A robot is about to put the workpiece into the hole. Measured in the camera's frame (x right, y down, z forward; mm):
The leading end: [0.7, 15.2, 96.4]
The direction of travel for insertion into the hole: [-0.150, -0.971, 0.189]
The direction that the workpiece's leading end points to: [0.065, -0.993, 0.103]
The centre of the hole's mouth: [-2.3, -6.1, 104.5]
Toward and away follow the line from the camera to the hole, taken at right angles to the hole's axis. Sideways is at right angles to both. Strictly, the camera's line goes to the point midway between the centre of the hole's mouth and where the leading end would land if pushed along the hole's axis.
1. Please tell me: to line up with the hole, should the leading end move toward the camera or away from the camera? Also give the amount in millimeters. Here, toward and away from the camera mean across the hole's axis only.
3.9 mm away
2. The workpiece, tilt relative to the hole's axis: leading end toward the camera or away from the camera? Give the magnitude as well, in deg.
5° toward
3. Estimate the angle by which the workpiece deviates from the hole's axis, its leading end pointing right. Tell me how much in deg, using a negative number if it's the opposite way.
+12
